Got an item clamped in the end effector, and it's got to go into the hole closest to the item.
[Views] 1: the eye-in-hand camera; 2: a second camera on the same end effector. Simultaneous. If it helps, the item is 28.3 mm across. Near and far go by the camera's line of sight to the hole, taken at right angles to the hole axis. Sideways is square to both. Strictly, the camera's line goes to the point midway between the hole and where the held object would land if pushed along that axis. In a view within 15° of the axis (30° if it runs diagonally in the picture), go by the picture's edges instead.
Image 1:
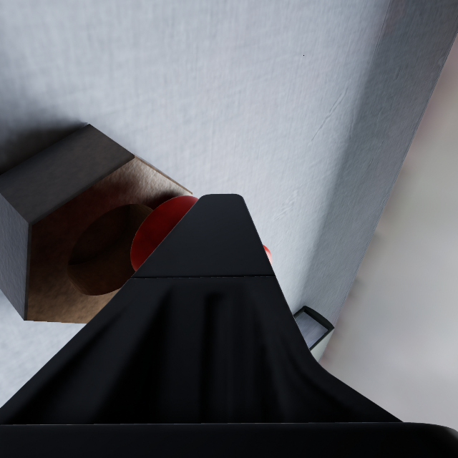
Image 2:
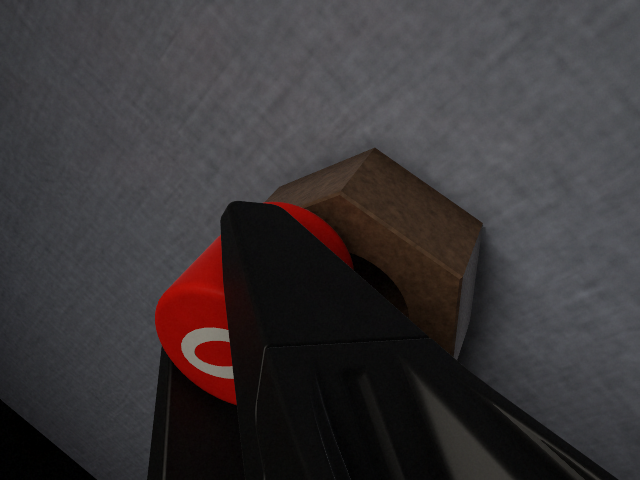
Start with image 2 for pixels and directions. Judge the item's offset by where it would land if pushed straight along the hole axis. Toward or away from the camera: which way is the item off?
Toward the camera
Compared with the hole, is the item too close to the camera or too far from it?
Too close
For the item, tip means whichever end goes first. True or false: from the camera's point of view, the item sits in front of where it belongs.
True
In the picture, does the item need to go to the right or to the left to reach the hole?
It needs to go to the right.
